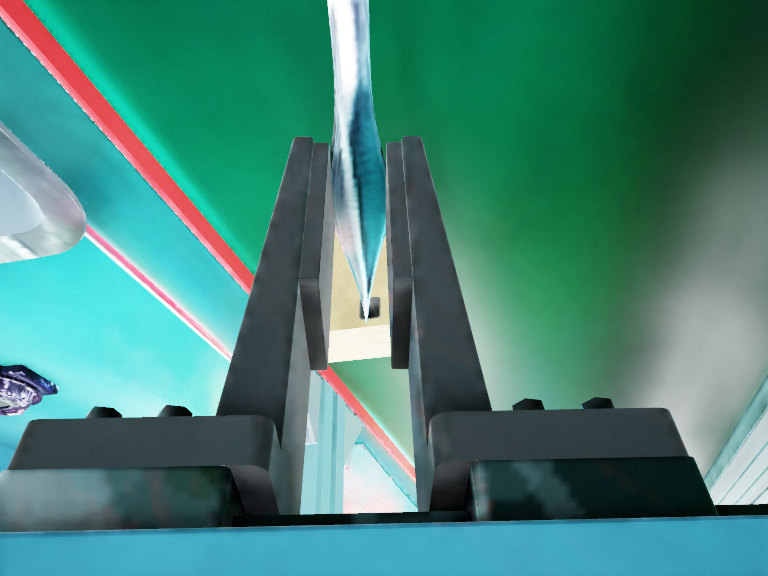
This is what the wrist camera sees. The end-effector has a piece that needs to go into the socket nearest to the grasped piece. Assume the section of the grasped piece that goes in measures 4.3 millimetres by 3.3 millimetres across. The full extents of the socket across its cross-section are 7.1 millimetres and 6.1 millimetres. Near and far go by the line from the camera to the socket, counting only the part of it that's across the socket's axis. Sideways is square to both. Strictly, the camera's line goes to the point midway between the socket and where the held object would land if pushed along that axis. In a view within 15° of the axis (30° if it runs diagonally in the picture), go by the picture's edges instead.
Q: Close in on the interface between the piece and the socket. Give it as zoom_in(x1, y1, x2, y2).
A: zoom_in(270, 240, 420, 390)
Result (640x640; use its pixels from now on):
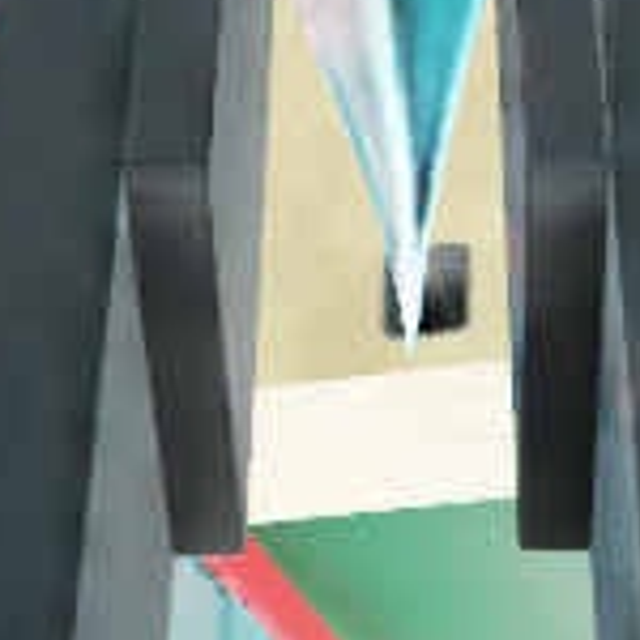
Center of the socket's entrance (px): (426, 290)
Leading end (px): (409, 336)
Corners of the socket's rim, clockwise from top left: (387, 254), (466, 245), (466, 328), (385, 337)
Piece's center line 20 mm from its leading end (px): (400, 174)
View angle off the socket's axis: 34°
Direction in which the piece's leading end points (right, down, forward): [0.00, 0.55, 0.83]
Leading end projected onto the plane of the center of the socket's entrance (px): (436, 388)
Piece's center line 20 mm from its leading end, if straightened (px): (331, 182)
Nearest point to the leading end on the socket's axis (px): (400, 236)
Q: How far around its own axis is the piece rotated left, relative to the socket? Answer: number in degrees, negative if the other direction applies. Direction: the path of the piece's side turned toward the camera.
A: -11
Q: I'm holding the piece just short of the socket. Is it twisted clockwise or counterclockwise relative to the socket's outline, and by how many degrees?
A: Counterclockwise, 11 degrees.
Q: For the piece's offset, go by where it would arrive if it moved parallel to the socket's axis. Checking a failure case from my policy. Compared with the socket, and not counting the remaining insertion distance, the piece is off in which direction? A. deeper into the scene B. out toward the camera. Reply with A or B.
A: B
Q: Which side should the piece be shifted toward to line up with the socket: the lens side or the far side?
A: the far side
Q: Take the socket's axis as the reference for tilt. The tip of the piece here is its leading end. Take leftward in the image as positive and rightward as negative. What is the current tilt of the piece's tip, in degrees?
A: 12°
